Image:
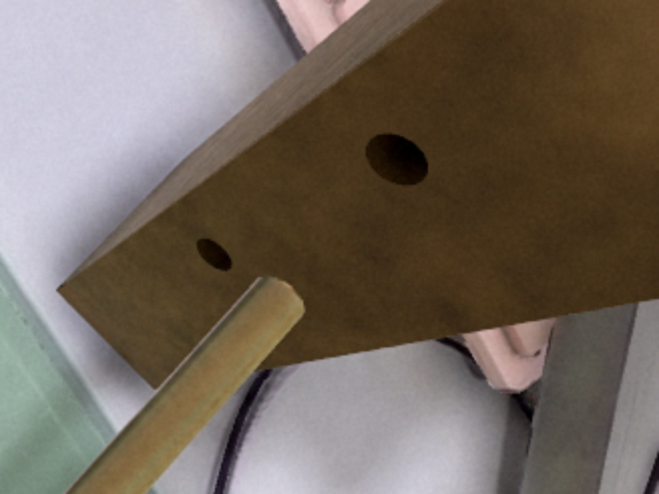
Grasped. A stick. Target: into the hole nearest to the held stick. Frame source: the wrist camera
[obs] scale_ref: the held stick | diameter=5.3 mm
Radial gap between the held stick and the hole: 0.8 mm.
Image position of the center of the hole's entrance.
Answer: (396, 160)
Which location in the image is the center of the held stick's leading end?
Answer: (283, 293)
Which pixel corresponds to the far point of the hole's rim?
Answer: (381, 177)
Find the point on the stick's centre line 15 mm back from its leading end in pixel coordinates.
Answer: (181, 407)
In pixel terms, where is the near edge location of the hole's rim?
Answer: (412, 141)
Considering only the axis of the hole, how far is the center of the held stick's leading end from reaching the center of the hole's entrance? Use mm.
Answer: 23 mm
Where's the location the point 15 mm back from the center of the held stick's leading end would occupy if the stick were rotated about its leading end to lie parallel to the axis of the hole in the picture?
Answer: (184, 406)
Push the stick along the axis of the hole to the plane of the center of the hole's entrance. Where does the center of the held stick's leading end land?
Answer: (415, 141)
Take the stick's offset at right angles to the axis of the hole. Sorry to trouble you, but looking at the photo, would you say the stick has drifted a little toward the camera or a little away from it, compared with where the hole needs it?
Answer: toward
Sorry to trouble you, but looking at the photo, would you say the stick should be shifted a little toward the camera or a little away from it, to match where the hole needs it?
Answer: away
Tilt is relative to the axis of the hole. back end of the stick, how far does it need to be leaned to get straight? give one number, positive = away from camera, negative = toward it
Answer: -4°
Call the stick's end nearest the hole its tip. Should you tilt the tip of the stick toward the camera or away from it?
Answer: away
